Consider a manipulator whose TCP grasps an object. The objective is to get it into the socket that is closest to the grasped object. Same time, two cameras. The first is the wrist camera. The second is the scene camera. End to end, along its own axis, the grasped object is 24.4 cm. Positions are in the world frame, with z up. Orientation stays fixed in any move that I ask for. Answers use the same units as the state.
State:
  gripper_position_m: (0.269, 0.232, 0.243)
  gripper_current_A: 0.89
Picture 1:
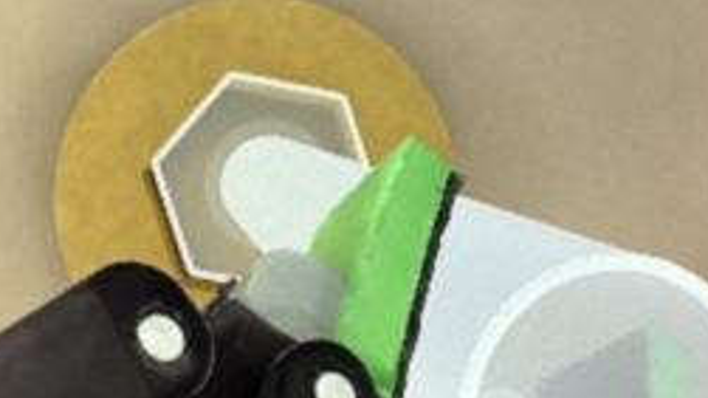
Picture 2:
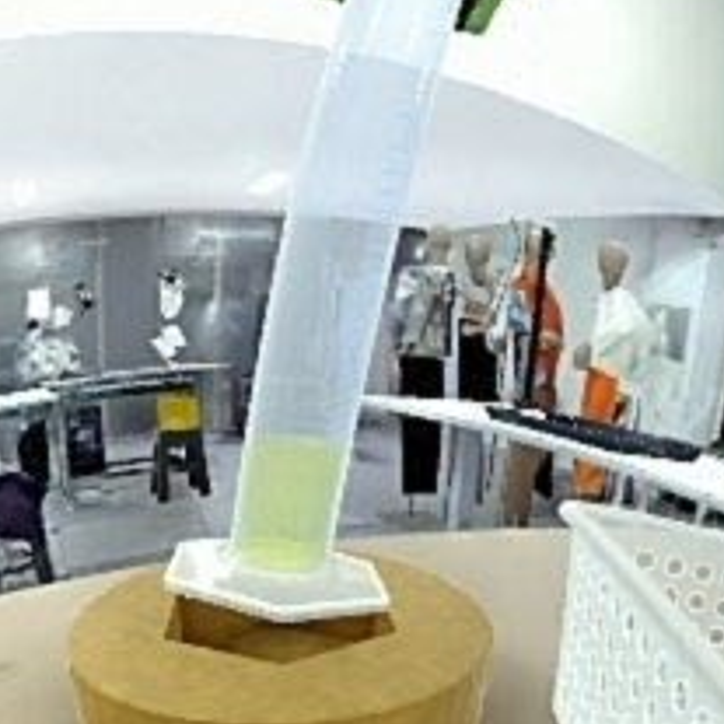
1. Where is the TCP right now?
(0.269, 0.232, 0.243)
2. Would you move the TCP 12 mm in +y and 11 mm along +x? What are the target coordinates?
(0.280, 0.244, 0.243)
